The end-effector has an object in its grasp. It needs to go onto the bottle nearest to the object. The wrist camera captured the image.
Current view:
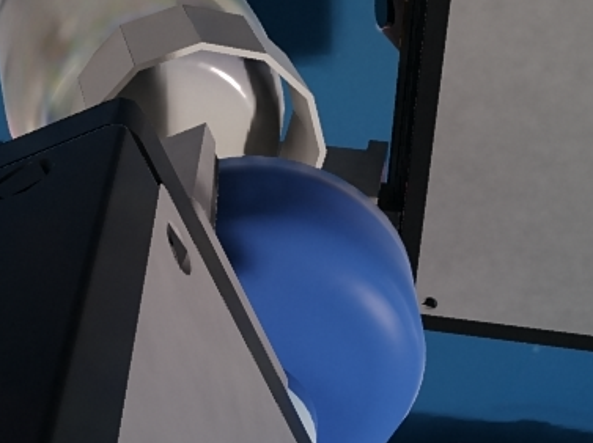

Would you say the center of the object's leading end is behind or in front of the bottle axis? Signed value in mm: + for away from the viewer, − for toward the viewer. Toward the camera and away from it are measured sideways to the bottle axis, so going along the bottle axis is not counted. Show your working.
Leading end at [254, 296], bottle at [203, 164]
Gap along the axis ≈ 38.8 mm
Pushed straight on, it lands at [213, 197]
Its miss has a component of 34.0 px away from the viewer
Scale that way ≈ 4.0 px/mm
Offset = 34.0 / 4.0 = 8.5 mm
Final answer: 8.5

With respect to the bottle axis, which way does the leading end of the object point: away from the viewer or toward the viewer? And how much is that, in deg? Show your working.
Leading end at [254, 296]
10 mm back along its center line: [252, 327]
If it were straight, that would be at [267, 327]
The difference has a component of 4.0 px toward the viewer
At about 4.25 px/mm, that's 4.0 / 4.25 = 0.9 mm
Its rear end leans asin(0.9 / 10) = 5° that way, so its leading end points away from the viewer
Final answer: 5 degrees away

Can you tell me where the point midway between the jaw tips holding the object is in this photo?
[254, 305]

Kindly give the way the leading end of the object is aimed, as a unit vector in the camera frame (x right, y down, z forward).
[0.03, -0.57, 0.82]

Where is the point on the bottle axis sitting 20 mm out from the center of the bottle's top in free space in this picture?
[223, 211]

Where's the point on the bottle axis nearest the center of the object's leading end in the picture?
[244, 261]

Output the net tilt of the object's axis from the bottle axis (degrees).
15

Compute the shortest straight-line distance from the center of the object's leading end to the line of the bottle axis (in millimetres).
8.5
